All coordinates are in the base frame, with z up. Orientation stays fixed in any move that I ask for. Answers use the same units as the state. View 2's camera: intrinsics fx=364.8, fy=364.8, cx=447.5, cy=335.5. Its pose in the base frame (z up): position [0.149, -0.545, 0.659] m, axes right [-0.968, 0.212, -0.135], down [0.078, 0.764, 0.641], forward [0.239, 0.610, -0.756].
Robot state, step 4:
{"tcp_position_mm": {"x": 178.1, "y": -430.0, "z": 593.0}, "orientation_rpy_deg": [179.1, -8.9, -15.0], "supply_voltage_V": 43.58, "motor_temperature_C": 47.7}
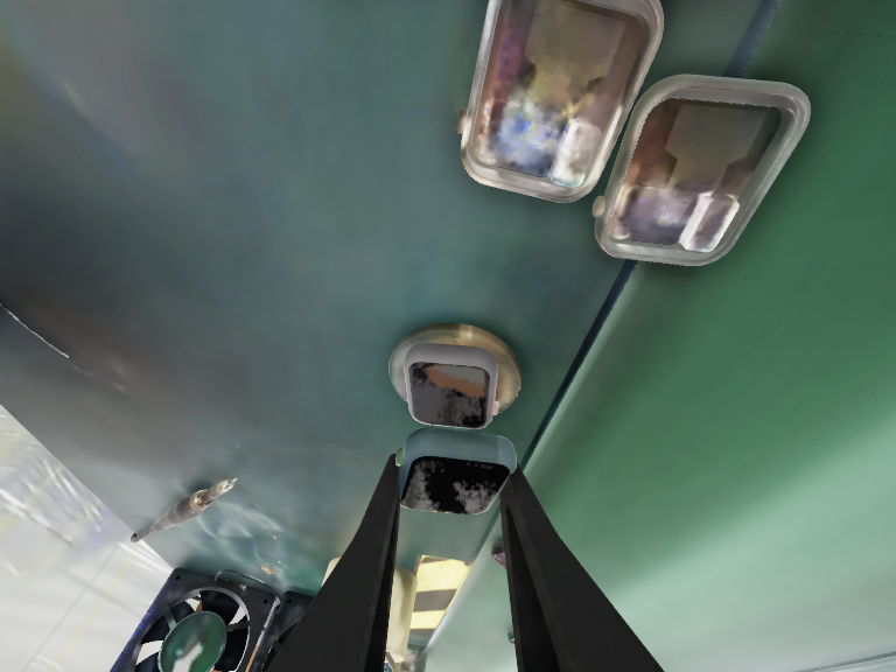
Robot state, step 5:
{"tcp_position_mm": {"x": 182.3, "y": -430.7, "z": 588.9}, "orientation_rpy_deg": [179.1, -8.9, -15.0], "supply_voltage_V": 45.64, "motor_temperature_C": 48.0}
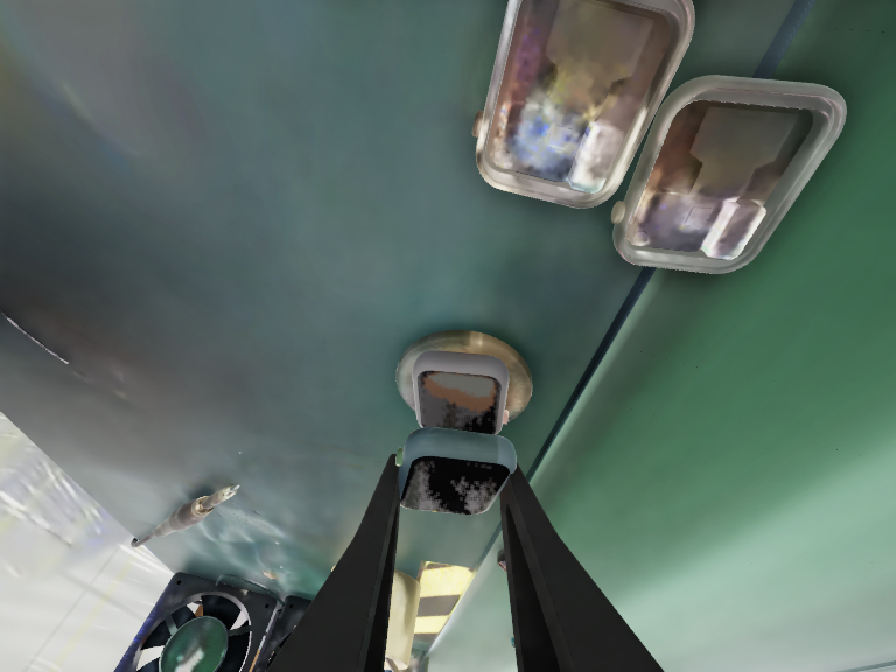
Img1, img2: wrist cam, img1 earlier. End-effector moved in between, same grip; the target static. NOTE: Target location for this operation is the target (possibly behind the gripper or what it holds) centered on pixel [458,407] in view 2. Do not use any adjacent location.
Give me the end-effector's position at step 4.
{"x": 178.1, "y": -430.0, "z": 593.0}
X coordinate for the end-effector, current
182.3 mm
